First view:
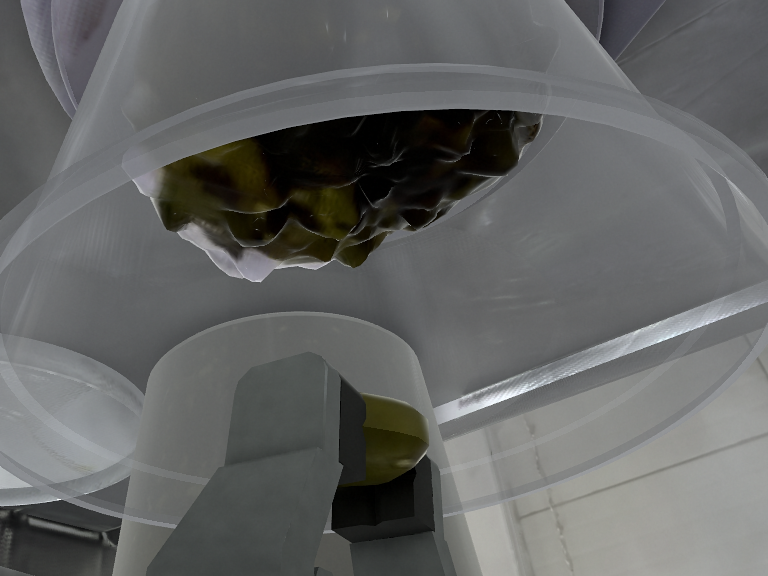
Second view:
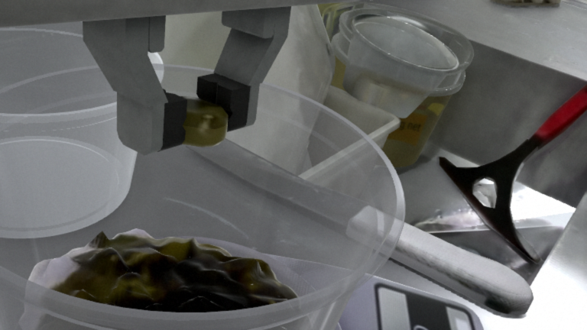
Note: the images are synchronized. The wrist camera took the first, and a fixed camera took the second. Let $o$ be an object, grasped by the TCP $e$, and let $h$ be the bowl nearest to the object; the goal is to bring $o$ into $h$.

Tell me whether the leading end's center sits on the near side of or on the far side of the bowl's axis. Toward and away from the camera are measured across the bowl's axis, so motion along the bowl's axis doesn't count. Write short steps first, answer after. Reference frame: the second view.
The second view: leading end at (190, 134), bowl at (184, 153)
The first view: leading end at (351, 418), bowl at (387, 407)
Let g be the gap along the axis, d the offset away from the second view's camera, and s the offset to the right in the second view
s ≈ 1.3 mm
In the second view it looks 7.0 mm out along the axis: 0.86 g + 0.51 d = 7.0
In the first view it looks -7.2 mm across the axis (right is positive): -0.93 d + 0.37 s = -7.2
Solving: g = 3.2 mm, d = 8.3 mm
=> Far side
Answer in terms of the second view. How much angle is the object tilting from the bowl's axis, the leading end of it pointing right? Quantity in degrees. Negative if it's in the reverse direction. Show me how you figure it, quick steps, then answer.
Leading end at (190, 134)
10 mm back along its center line: (191, 107)
If it were straight, that would be at (192, 109)
The difference has a component of 1.2 px left
At about 2.93 px/mm, that's 1.2 / 2.93 = 0.4 mm
Its tail end leans asin(0.4 / 10) = 2° that way, so its leading end points right
=> 2
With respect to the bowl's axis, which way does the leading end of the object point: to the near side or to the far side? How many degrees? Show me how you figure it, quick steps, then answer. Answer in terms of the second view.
If it were straight, the object would be seen about 61° from end-on
It's seen about 68° from end-on
Its tail end leans 68 - 61 = 7° to the far side, so its leading end points to the near side
=> Near side, 7 deg
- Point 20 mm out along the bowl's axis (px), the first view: (402, 505)
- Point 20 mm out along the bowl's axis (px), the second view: (189, 101)
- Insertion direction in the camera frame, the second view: [-0.17, 0.85, 0.51]
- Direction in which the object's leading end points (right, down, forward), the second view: [-0.12, 0.91, 0.40]
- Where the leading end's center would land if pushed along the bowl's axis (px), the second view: (189, 142)
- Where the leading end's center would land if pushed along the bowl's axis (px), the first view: (350, 403)
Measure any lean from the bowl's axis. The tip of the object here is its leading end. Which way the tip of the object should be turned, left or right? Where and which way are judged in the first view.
It should be turned to the left.
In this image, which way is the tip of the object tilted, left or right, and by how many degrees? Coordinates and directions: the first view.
Right, 8 degrees
